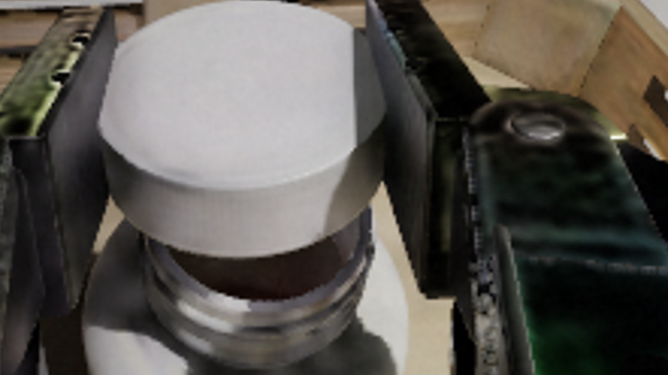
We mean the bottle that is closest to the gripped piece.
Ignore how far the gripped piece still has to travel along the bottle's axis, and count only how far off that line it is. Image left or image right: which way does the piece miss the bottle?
Image left

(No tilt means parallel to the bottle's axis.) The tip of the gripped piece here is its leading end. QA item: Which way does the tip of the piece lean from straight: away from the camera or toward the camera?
The tip leans 5° toward the camera.
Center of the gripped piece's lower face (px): (245,141)
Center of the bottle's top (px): (259,202)
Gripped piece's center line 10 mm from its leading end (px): (241,86)
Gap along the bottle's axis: 13.3 mm
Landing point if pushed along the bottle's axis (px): (240,200)
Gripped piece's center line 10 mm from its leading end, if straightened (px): (250,91)
